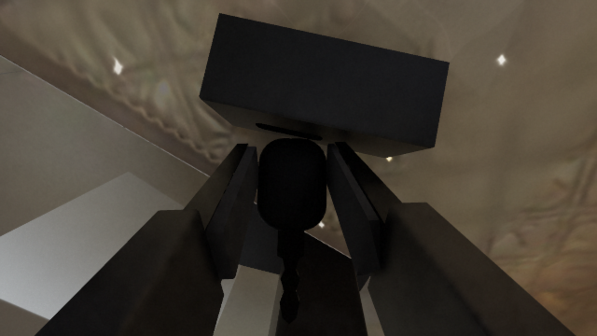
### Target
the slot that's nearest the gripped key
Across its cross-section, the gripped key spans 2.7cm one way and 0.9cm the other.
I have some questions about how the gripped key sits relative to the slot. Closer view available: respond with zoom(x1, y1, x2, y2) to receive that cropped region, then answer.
zoom(110, 56, 390, 336)
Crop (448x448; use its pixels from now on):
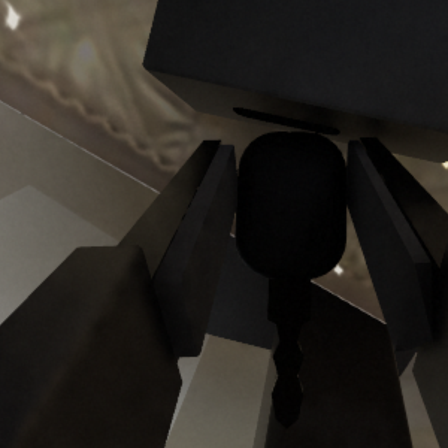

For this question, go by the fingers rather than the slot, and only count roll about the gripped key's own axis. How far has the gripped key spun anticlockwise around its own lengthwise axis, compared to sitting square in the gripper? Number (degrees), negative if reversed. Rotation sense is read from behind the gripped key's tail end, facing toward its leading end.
1

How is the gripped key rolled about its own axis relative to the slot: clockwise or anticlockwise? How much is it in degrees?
1° anticlockwise

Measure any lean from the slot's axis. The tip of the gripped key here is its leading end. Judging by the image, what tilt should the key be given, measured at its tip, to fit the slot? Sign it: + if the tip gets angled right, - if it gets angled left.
10°

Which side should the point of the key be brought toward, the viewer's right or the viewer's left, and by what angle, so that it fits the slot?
The viewer's right, 10°

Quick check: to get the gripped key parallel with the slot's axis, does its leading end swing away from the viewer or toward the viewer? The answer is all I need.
toward

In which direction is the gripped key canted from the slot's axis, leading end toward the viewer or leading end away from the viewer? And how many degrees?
6° away
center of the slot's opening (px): x=286, y=122
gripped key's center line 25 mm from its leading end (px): x=291, y=232
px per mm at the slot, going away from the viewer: 0.9
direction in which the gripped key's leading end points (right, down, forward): [0.02, -0.99, 0.14]
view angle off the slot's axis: 78°
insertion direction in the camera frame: [0.21, -0.98, 0.05]
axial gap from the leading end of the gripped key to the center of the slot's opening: 2.5 mm
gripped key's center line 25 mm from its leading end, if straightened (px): x=272, y=229
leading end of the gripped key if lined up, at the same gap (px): x=284, y=131
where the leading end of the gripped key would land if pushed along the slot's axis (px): x=295, y=123
